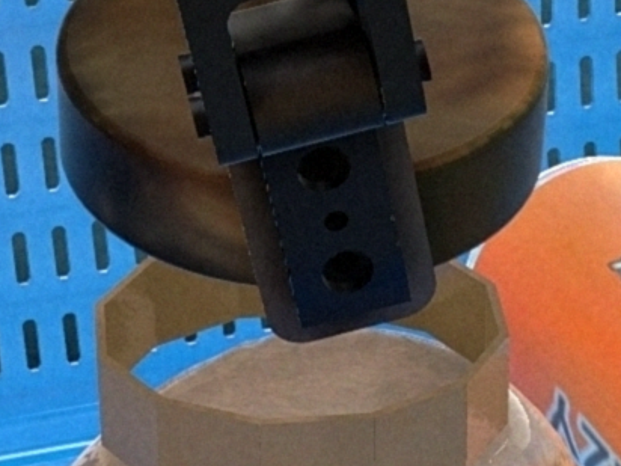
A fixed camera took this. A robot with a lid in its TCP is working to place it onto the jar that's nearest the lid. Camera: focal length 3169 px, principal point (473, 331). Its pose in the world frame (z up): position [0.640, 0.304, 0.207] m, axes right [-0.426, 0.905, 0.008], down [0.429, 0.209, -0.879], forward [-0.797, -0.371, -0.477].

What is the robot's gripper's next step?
Tilt the lid's upper end 9° away from the camera, pivoting on its leading end. Then slide it straight on.
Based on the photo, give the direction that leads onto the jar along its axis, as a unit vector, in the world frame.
[0.00, 0.00, -1.00]
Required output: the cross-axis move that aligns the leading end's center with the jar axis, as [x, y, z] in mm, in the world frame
[-0.1, -0.9, 0.0]
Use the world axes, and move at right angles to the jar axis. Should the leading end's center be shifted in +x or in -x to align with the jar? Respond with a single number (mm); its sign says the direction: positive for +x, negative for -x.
0
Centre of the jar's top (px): (300, 319)
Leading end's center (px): (302, 148)
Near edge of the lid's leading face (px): (304, 294)
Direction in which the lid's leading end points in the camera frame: [-0.04, 0.79, 0.61]
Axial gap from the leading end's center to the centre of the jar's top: 27 mm
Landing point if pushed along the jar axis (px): (305, 321)
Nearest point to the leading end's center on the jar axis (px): (296, 146)
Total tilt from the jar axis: 10°
